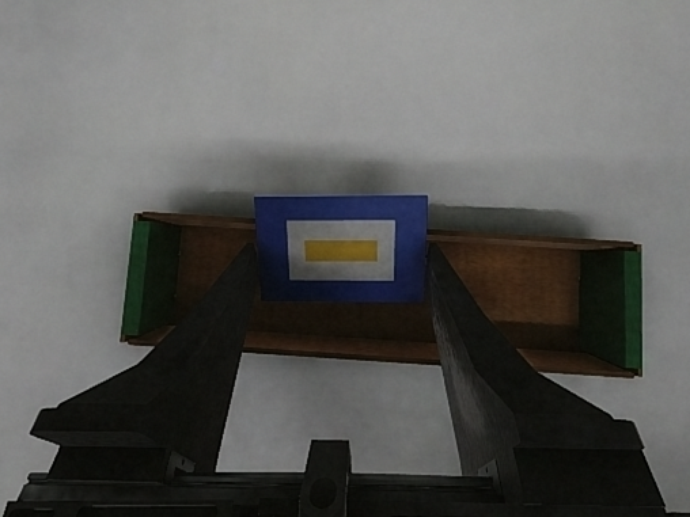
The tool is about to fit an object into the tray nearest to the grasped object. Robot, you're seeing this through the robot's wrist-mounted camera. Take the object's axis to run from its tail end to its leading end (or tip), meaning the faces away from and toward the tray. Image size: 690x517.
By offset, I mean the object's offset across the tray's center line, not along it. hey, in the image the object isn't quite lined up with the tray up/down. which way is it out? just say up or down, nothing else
up
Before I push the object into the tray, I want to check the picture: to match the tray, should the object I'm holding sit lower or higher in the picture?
lower
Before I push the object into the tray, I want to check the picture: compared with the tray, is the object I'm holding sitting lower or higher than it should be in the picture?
higher
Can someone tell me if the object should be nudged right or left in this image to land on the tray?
It should be nudged right.
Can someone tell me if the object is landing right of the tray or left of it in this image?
It's landing left of it.
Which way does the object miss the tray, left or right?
left
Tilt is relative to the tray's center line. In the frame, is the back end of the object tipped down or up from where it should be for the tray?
down
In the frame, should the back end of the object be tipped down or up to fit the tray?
up
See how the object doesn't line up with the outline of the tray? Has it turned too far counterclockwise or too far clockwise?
counterclockwise
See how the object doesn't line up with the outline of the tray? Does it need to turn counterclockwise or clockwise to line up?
clockwise
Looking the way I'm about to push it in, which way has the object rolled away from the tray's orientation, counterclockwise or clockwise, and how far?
Counterclockwise, 4°.
